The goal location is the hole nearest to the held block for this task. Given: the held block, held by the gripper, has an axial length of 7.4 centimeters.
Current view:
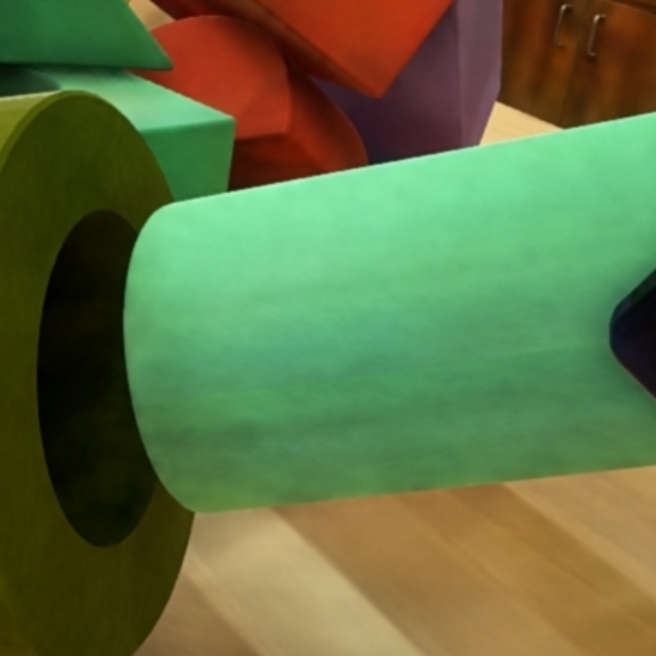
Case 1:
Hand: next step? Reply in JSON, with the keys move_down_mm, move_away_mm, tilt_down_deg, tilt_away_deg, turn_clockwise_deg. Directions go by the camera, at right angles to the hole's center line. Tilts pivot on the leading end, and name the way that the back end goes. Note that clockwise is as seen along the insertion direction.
{"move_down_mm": 1.7, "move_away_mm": -2.5, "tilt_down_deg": 5, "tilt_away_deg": 3, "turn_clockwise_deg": 0}
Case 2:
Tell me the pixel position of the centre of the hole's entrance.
[112, 374]
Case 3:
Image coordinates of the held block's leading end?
[187, 356]
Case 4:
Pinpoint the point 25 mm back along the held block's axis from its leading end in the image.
[388, 325]
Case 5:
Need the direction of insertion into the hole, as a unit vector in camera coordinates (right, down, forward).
[-0.96, 0.07, 0.25]
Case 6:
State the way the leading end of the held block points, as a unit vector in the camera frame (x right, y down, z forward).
[-0.94, 0.17, 0.29]
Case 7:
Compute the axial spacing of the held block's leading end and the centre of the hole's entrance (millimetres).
8.7
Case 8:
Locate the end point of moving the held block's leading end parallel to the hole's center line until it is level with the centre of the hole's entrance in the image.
[119, 359]
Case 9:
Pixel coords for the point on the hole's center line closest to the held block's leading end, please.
[180, 371]
